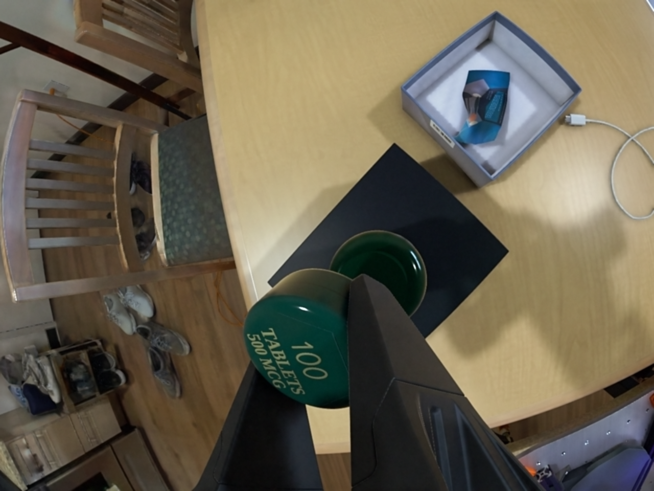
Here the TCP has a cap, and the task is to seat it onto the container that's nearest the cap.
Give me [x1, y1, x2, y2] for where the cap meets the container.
[210, 210, 470, 470]
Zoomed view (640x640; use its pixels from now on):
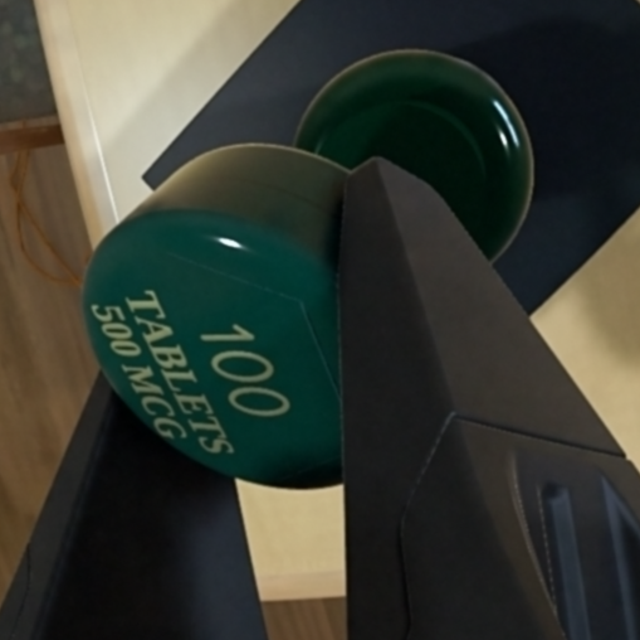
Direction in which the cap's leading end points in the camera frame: [0.38, -0.38, 0.84]
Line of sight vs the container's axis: 11°
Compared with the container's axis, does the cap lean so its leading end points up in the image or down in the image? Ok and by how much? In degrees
Up, 21°
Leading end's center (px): x=289, y=283
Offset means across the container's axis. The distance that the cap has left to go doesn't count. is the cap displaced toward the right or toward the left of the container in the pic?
toward the left
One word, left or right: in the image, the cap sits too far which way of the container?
left
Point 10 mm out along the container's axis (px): x=389, y=202
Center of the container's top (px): x=396, y=193
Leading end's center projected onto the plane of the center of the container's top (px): x=347, y=221
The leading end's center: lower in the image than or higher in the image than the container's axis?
Lower
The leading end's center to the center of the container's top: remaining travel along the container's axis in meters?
Hard to tell when looking along the axis: probably 0.0370 to 0.0520 m. A look from the side would settle it.
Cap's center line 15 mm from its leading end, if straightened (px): x=255, y=319
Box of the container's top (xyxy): [308, 103, 485, 280]
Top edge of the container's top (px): x=397, y=102
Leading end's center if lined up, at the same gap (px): x=357, y=246
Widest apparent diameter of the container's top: 178 px
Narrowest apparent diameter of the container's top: 175 px
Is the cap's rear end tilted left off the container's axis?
Yes
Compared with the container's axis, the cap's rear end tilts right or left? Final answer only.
Left
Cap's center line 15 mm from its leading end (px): x=237, y=360
